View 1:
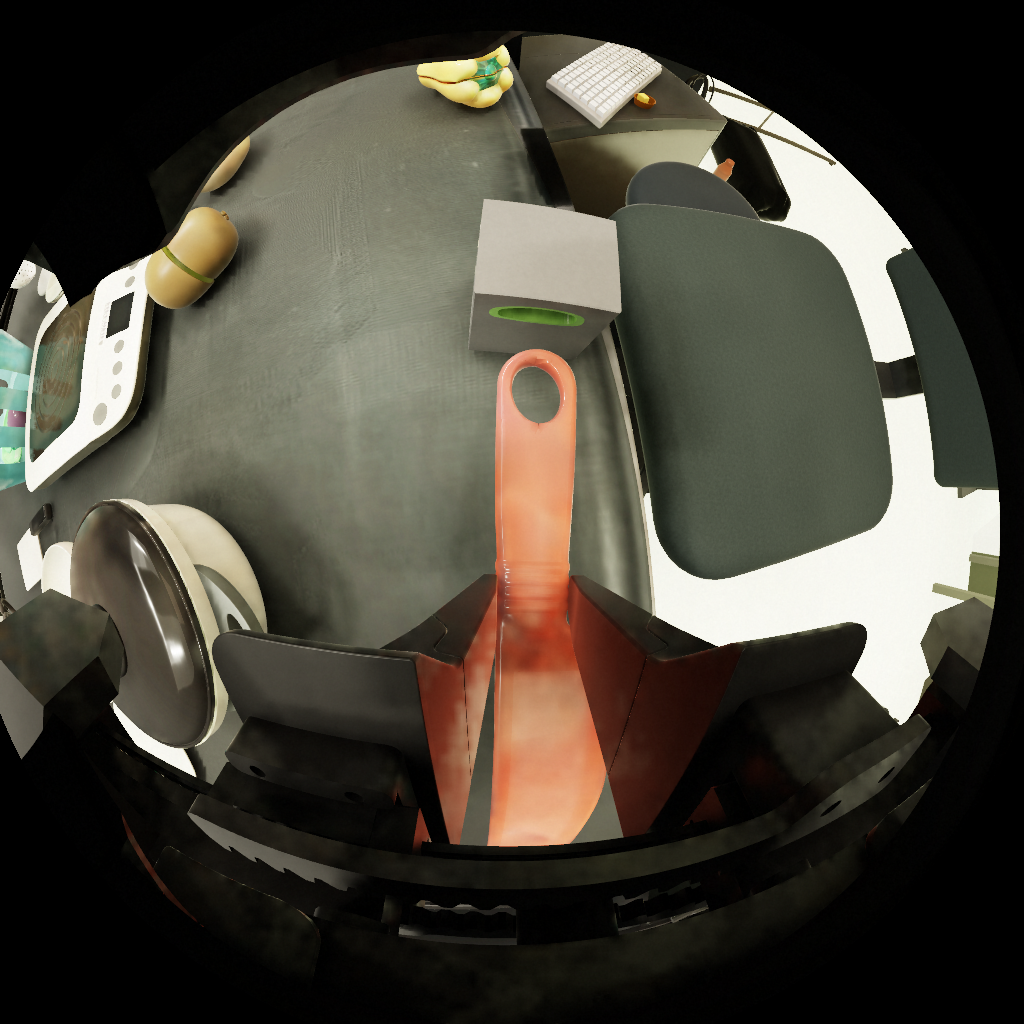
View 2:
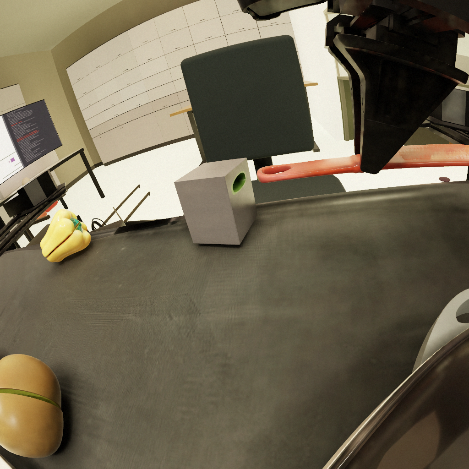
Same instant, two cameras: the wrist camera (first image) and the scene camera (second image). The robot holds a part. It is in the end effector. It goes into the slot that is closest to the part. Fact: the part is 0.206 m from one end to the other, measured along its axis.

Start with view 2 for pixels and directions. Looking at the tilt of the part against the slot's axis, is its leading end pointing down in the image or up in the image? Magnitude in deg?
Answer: down, 5°
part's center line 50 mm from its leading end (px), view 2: (330, 165)
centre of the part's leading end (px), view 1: (537, 351)
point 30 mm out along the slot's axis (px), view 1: (534, 401)
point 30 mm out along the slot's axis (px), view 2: (280, 179)
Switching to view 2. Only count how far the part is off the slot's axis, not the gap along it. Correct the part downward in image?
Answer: Yes
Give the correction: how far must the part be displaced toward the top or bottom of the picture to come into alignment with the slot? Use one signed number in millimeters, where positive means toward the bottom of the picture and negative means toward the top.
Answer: +3 mm
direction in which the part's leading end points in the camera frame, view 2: [-0.91, 0.08, 0.41]
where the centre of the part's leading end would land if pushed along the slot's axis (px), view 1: (538, 310)
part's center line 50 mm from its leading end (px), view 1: (539, 513)
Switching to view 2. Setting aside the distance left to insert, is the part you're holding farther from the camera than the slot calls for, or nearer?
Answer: Nearer
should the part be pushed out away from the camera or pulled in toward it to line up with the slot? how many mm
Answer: pushed out away from the camera, 2 mm
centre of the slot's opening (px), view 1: (537, 315)
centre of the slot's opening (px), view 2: (239, 181)
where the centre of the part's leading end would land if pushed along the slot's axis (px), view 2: (238, 177)
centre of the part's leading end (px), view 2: (257, 175)
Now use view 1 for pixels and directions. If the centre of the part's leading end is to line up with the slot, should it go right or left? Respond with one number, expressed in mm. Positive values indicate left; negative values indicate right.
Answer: 0
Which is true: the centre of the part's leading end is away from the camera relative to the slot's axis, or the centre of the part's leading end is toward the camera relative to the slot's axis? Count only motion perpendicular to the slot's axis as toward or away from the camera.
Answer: toward
